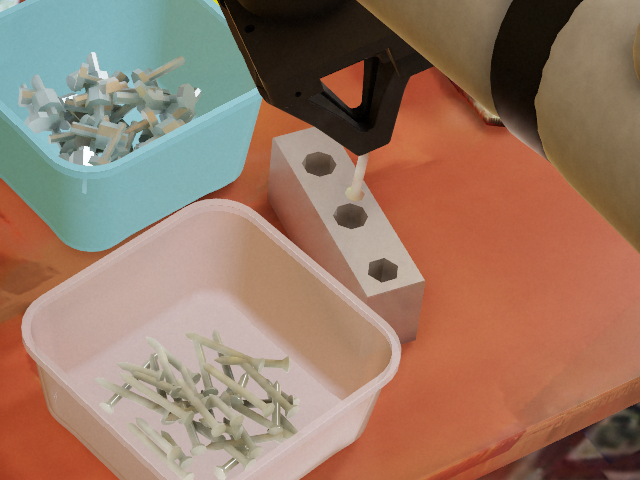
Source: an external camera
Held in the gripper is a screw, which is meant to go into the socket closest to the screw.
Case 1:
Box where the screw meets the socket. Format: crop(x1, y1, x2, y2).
crop(290, 130, 420, 260)
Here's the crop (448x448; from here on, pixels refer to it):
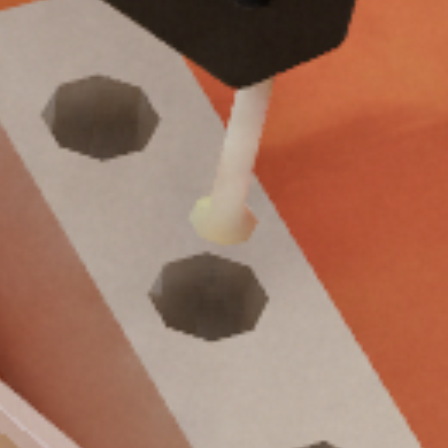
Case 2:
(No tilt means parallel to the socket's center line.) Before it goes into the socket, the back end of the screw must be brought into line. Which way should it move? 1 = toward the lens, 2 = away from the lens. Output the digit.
1
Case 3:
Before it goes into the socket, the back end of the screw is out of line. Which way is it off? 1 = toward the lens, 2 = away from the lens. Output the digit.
2
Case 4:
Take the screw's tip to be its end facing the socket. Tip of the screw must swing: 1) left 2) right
2
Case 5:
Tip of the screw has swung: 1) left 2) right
1
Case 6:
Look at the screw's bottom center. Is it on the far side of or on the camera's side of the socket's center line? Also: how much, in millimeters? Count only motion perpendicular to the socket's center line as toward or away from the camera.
Camera's side, 2.5 mm
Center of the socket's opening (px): x=208, y=297
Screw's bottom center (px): x=221, y=228
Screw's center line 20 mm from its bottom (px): x=252, y=99
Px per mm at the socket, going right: 8.5
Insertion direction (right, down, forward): [-0.08, 0.67, 0.74]
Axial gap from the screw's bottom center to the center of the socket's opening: 14.6 mm
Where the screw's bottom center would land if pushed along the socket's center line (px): x=210, y=313
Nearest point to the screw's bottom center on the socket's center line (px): x=219, y=212
